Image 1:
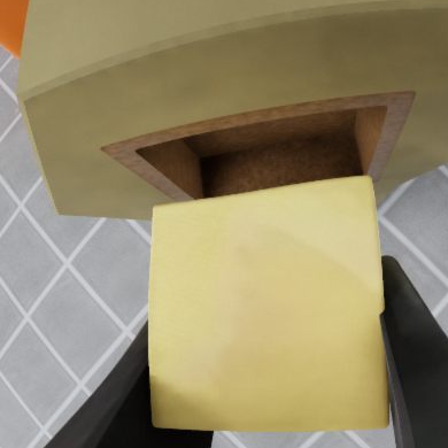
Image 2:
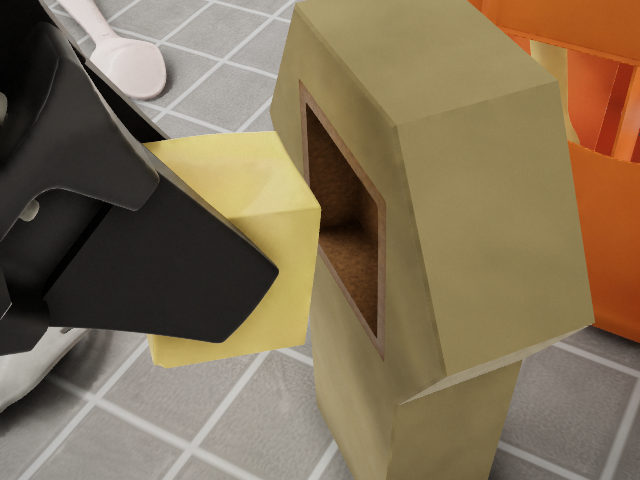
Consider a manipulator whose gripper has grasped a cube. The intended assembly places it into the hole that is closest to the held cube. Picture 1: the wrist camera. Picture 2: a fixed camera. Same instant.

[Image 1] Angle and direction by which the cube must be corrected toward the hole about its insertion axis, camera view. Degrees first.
7.2° clockwise
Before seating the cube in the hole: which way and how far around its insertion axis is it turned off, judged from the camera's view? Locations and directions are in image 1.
counterclockwise 7.2°
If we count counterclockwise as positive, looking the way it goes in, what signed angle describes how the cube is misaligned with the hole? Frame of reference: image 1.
7.2°
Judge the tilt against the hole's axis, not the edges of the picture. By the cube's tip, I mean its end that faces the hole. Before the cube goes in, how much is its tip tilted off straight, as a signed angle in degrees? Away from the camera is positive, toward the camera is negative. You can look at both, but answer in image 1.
+8.5°
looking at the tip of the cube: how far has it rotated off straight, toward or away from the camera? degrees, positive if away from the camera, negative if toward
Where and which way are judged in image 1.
+8.5°
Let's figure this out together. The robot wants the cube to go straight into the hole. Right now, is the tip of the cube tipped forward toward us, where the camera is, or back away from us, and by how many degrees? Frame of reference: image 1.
Back away from us, 8.5 degrees.
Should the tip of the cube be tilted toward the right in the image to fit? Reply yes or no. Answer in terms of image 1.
no
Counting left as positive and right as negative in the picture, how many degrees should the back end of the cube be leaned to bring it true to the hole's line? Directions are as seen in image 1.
-5.6°
